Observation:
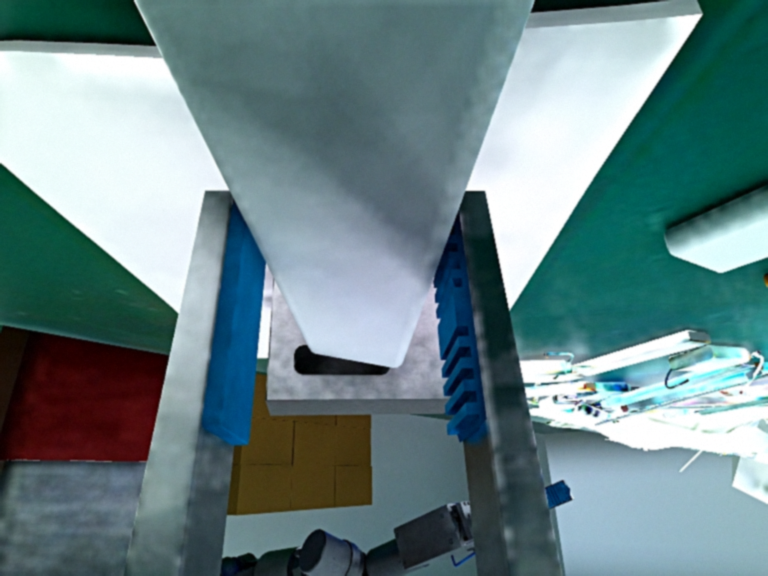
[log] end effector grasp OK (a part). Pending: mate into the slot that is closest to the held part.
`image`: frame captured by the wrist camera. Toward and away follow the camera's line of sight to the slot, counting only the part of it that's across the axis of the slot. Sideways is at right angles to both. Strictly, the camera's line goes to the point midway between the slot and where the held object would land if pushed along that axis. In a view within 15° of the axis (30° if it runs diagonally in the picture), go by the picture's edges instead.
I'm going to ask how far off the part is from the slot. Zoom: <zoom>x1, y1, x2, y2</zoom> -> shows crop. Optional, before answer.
<zoom>240, 100, 610, 470</zoom>
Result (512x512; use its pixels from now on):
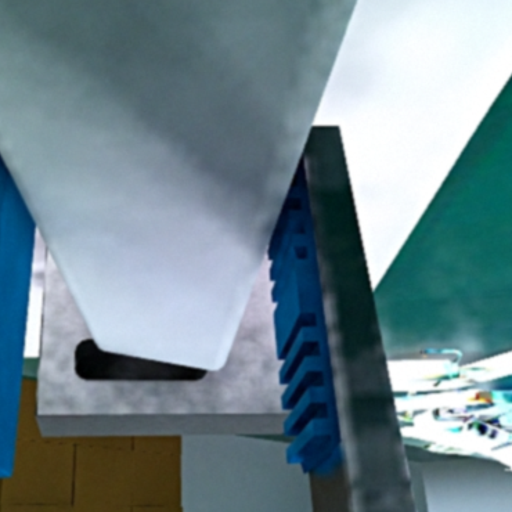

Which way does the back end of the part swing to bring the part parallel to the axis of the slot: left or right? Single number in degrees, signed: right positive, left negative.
7

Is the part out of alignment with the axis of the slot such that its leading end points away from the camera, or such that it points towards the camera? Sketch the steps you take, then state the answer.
Leading end at (161, 341)
50 mm back along its center line: (157, 291)
If it were straight, that would be at (188, 284)
The difference has a component of 17.6 px towards the camera
At about 3.96 px/mm, that's 17.6 / 3.96 = 4.4 mm
Its back end leans asin(4.4 / 50) = 5° that way, so its leading end points away from the camera
Answer: away

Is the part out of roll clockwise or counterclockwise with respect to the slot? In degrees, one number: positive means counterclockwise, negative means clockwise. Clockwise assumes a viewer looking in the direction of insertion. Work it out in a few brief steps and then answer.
Across its leading end, its midline runs from (96, 329) to (227, 353)
Matched to the slot, that would run from (94, 343) to (228, 340)
So it's rolled about 12° clockwise
Answer: -12

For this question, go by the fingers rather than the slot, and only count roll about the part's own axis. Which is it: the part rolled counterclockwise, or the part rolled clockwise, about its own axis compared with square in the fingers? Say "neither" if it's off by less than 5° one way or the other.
clockwise

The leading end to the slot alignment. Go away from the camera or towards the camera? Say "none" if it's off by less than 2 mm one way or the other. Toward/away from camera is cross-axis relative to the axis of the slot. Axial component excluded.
towards

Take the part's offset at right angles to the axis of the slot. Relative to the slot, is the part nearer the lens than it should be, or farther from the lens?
Farther

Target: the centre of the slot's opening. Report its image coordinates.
(142, 359)

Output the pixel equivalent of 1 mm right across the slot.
3.2

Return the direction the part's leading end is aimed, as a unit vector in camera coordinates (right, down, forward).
[-0.04, 0.35, 0.93]

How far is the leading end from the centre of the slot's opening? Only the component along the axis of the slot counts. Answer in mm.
Unclear when looking along the axis: probably 0 to 12 mm. A side view would help.

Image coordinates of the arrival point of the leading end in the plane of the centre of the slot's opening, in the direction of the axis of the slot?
(158, 349)

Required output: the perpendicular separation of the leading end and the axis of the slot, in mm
6.2 mm
